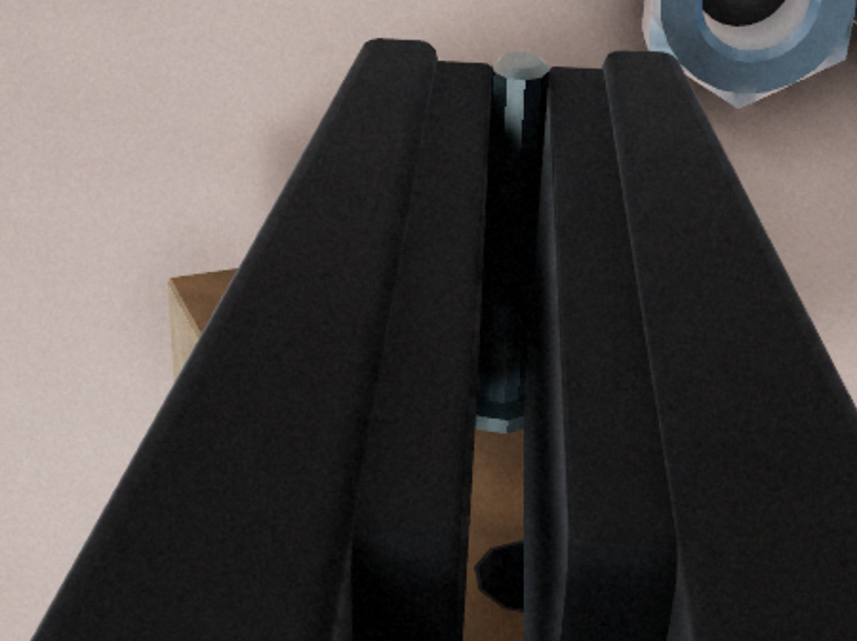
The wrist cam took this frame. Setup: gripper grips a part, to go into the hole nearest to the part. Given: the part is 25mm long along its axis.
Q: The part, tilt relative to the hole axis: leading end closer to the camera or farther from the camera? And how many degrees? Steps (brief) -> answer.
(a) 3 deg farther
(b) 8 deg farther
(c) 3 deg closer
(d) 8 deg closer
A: If it were straight, the part would be seen about 57° from end-on
It's seen about 49° from end-on
Its tail end leans 57 - 49 = 8° closer to the camera, so its leading end points farther from the camera
So: b
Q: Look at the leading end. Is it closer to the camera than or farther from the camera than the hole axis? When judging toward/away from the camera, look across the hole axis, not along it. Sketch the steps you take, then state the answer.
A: Leading end at (499, 417), hole at (528, 576)
Gap along the axis ≈ 11.7 mm
Pushed straight in, it lands at (485, 557)
Its miss has a component of 13.8 px farther from the camera
Scale that way ≈ 9.48 px/mm
Offset = 13.8 / 9.48 = 1.5 mm
So: Farther
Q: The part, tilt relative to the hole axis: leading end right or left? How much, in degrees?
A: Right, 1 deg
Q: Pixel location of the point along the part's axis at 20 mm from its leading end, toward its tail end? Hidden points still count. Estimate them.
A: (515, 141)
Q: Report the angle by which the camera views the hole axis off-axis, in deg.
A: 49 deg
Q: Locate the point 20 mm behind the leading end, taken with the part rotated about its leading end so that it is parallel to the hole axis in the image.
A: (527, 121)
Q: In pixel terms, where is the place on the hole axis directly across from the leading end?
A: (546, 434)
